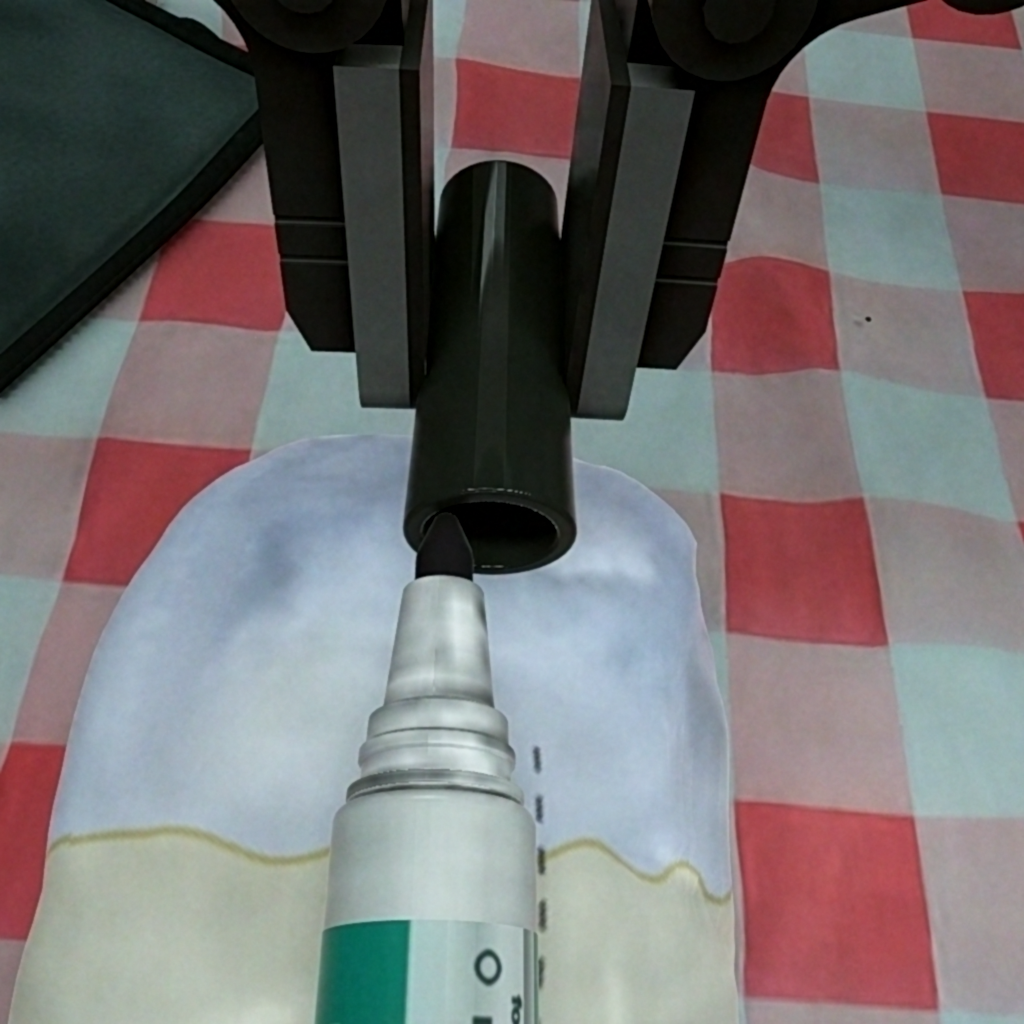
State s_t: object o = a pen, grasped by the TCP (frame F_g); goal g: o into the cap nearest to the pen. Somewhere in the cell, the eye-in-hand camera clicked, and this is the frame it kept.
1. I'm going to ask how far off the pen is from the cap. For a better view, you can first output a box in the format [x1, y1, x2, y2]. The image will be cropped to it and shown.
[280, 450, 710, 880]
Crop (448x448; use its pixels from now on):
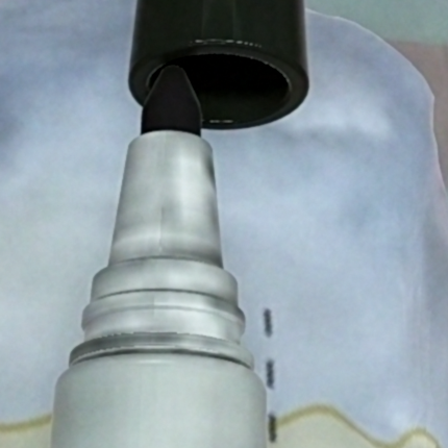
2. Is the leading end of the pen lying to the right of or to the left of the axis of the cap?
Left
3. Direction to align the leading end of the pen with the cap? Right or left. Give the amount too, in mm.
4.1 mm right
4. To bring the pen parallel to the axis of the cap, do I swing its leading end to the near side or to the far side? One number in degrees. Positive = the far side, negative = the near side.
0.6
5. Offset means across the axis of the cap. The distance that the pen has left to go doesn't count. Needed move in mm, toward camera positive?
-3.9 mm
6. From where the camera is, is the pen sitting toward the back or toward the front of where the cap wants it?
front
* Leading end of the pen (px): x=173, y=69
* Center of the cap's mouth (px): x=218, y=90
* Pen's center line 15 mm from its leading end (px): x=167, y=233
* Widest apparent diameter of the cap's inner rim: 141 px
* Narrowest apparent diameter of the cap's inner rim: 67 px
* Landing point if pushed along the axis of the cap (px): x=173, y=67
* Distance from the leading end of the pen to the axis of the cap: 5.6 mm
